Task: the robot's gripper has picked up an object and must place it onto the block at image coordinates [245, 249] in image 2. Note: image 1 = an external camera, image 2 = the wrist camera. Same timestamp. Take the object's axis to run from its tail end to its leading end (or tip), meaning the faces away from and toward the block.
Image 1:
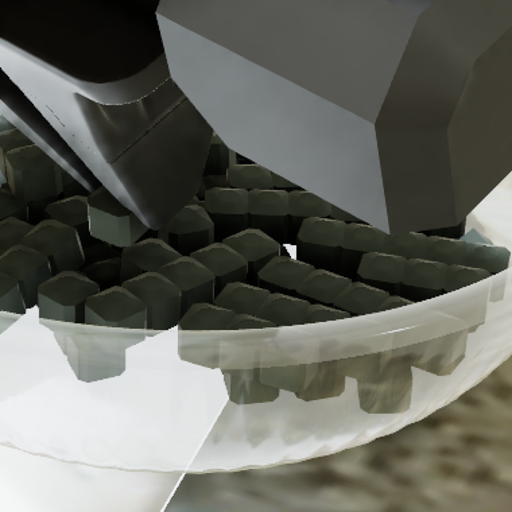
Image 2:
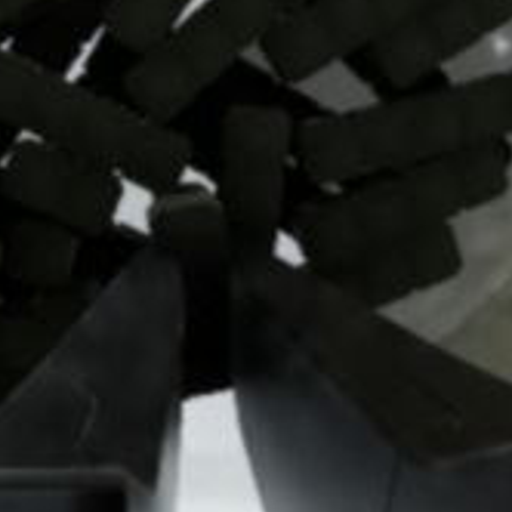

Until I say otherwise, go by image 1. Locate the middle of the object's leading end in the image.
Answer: [145, 204]
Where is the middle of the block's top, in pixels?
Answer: [185, 269]
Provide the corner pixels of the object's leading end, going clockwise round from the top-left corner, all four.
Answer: [84, 233], [163, 161], [204, 176], [126, 250]
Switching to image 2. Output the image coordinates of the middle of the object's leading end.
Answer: [195, 285]
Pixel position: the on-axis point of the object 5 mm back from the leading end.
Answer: [200, 298]
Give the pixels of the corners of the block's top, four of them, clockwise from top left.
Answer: [230, 103], [295, 110], [257, 388], [194, 382]
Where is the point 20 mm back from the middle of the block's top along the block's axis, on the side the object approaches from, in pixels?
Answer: [268, 280]
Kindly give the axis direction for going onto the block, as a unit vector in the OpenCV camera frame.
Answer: [0.00, 0.02, 1.00]
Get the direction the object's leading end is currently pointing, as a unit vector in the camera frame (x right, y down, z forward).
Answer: [-0.03, -0.09, 1.00]
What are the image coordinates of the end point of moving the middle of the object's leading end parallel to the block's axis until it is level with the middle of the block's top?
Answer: [189, 268]
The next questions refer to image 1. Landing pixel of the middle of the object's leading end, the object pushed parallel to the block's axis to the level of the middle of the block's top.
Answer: [145, 257]
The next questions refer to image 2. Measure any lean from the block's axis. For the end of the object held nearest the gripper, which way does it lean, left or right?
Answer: right
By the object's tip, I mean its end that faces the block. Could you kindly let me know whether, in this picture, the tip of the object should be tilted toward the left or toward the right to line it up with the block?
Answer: The tip should be tilted toward the right.
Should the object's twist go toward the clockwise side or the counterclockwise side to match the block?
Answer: clockwise
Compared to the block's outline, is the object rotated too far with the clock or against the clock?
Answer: against
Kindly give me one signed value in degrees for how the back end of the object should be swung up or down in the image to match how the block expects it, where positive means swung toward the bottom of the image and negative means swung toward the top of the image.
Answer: -6°
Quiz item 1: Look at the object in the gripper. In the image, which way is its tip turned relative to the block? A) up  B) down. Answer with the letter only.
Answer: A
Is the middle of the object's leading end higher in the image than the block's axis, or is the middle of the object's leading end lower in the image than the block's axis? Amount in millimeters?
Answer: Lower, 2.4 mm
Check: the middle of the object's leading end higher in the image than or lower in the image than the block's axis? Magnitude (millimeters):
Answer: Lower, 2.4 mm
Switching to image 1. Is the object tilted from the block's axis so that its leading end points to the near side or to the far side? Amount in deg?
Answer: Far side, 5 deg
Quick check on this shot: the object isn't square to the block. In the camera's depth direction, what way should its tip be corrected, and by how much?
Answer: Toward the camera, 5°
